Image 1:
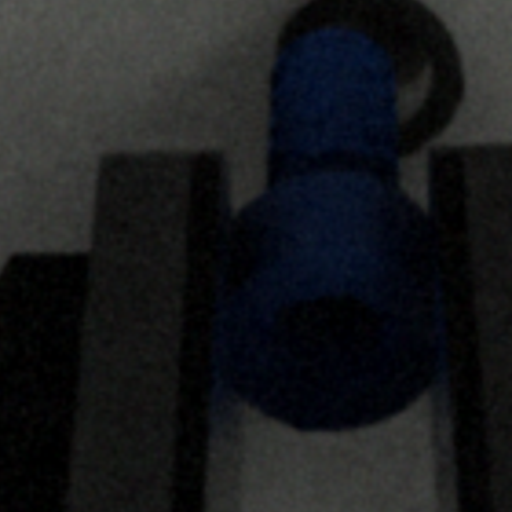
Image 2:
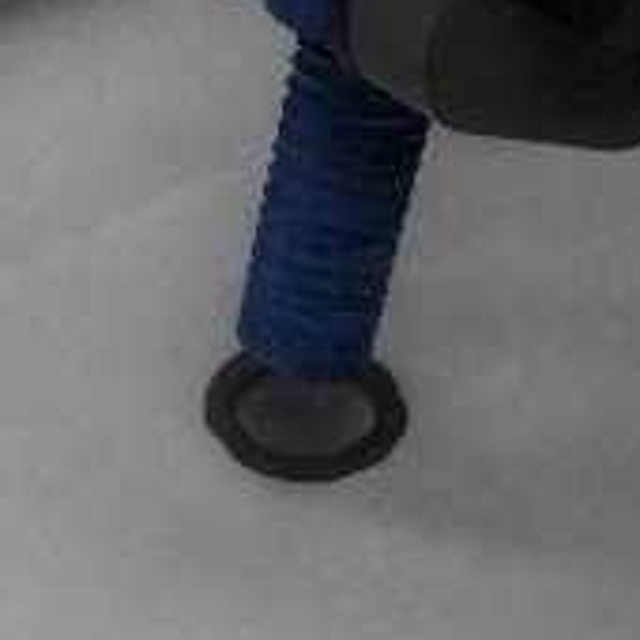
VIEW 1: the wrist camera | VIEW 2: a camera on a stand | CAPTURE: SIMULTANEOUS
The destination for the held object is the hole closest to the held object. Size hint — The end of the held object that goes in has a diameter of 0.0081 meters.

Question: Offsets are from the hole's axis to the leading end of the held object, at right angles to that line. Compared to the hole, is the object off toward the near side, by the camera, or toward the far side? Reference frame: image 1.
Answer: Toward the near side, 1.8 mm.

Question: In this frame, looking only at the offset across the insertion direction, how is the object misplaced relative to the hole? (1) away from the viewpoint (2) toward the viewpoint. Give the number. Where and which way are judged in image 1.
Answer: 2

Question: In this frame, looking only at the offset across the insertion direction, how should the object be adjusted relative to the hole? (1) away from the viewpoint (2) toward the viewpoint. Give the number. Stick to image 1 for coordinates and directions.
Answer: 1

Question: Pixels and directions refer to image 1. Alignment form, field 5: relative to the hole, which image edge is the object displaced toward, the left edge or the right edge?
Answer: Left edge

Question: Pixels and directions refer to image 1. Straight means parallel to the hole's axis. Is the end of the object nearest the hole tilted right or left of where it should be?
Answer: left

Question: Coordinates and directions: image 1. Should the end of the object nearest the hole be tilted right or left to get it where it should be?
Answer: right

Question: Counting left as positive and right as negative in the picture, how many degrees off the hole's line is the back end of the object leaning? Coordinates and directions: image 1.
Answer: -6°

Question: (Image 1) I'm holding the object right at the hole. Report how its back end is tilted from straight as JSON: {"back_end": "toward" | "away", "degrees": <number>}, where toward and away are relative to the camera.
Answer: {"back_end": "away", "degrees": 14}

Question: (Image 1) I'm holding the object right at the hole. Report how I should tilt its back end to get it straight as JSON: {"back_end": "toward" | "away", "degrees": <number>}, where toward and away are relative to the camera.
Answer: {"back_end": "toward", "degrees": 14}
